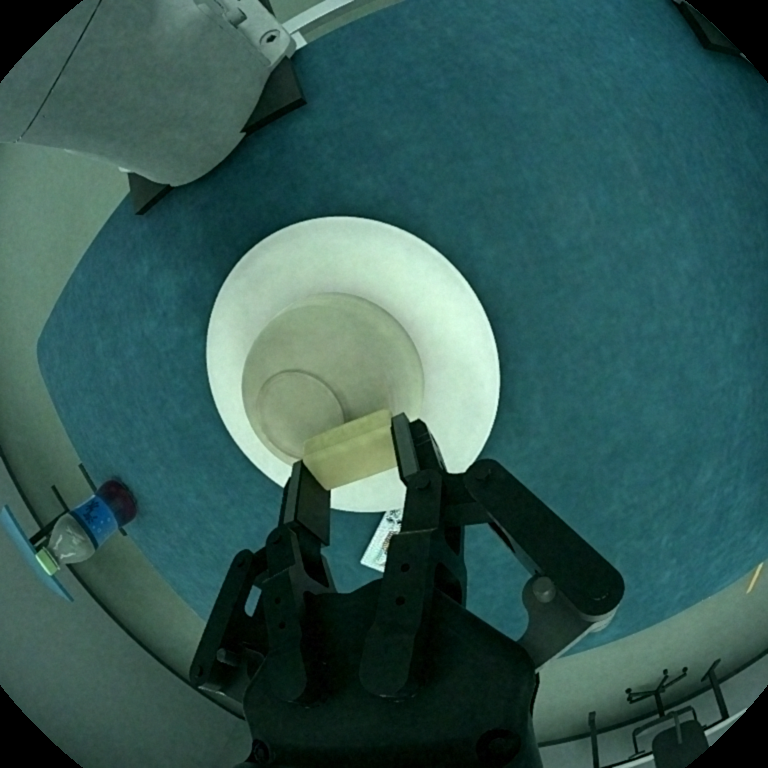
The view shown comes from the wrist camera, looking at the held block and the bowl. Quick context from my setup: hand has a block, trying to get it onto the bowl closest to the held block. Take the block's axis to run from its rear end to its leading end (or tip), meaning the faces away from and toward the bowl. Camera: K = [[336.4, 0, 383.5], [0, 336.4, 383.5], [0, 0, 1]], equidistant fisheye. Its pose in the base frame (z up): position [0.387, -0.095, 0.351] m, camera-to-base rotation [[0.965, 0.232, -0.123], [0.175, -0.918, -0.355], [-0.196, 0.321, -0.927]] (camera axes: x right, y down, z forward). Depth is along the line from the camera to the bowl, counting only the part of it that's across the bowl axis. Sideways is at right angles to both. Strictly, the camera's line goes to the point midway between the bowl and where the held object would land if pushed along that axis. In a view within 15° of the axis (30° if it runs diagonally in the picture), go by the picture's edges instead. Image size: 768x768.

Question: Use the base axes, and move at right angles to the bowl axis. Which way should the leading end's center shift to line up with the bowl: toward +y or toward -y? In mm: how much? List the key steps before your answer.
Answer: Move to the right ≈ -27.4 mm, along [0.89, -0.46, 0.00]
Move away from the viewer ≈ 15.8 mm, along [-0.46, -0.89, 0.00]
y: -27.4 × -0.46 + 15.8 × -0.89 = -1.5 mm
Answer: 1.5 mm -y

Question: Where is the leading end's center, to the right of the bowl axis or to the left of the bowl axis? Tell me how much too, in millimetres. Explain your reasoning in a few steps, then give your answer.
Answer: Leading end at [354, 439], bowl at [298, 418]
Gap along the axis ≈ 7.4 mm
Pushed straight on, it lands at [358, 432]
Its miss has a component of 55.8 px to the right
Scale that way ≈ 2.04 px/mm
Offset = 55.8 / 2.04 = 27.4 mm
Answer: 27.4 mm right

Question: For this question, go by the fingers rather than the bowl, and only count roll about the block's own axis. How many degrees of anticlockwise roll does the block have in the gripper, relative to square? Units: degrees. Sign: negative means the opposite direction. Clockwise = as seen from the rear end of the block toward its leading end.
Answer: -6

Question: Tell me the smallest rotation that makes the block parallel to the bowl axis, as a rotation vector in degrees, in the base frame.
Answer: [-12, -21, 0]

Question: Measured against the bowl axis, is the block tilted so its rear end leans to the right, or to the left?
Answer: right

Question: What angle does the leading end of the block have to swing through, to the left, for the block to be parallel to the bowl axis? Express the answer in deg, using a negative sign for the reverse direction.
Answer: -24

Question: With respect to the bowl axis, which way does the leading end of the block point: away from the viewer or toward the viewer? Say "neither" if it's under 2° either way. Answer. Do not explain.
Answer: neither

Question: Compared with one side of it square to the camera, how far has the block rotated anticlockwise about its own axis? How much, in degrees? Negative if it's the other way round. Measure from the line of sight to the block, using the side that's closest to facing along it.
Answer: +21

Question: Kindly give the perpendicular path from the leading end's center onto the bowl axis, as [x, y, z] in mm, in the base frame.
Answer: [-31.6, -1.5, 0.0]
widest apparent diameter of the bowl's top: 99 px
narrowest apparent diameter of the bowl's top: 79 px
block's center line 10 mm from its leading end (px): [356, 455]
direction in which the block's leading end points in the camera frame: [-0.13, -0.56, 0.82]
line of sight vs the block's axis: 44°
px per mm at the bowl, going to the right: 2.0
